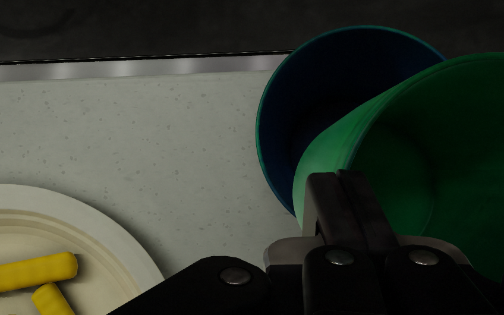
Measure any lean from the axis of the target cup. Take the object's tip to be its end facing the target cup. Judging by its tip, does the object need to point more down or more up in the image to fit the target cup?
down
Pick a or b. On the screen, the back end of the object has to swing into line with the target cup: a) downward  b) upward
b
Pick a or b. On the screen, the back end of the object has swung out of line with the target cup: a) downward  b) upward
a
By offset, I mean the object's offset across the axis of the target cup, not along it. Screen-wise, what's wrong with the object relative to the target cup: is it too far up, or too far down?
It's too far down on the screen.
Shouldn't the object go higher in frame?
Yes
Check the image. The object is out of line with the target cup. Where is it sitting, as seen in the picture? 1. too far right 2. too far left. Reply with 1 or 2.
2
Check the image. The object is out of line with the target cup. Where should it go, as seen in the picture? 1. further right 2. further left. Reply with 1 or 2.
1
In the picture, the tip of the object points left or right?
left
